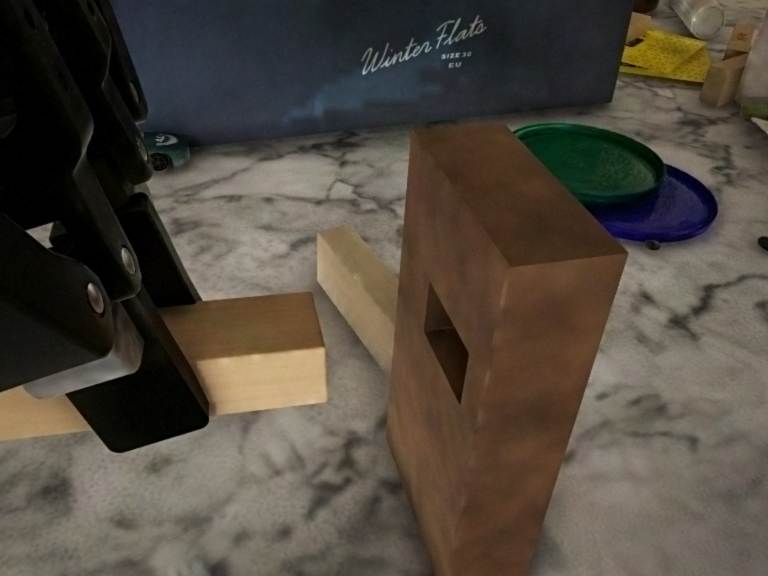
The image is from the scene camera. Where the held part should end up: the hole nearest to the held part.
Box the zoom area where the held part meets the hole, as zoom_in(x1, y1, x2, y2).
zoom_in(180, 170, 550, 540)
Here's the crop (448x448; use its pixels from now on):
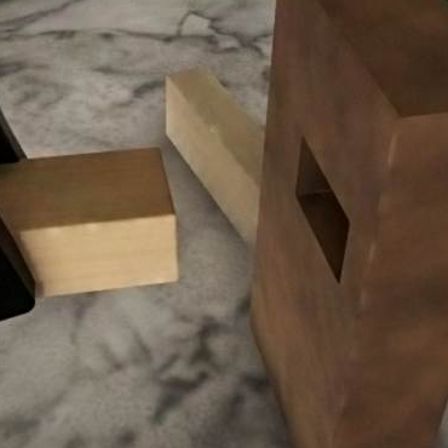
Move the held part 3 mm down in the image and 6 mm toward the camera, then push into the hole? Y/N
No. Swing the held part's tail end 2.1° down in the image and 3.7° toward the camera, pivoting on its leading end. Turn it 8.5° clockwise, as seen from its tail end. Then make that move, and guide it straight in.
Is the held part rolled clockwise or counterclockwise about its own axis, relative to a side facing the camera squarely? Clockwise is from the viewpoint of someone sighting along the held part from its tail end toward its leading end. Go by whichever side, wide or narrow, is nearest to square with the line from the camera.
Clockwise
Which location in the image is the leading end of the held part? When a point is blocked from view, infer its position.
(169, 210)
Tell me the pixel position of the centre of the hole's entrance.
(320, 207)
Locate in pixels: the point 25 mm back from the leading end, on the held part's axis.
(34, 224)
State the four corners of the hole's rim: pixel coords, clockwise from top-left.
(301, 134), (350, 222), (339, 285), (294, 195)
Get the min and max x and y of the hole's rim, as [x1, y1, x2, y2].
[294, 134, 350, 285]
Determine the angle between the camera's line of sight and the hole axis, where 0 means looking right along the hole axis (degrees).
71.5°
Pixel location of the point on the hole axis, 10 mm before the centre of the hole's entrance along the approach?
(270, 214)
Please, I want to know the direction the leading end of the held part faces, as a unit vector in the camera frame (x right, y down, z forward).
[0.98, -0.09, 0.18]
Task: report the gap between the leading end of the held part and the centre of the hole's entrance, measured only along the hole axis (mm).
28 mm
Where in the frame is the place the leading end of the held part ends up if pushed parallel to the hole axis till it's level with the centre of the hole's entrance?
(308, 191)
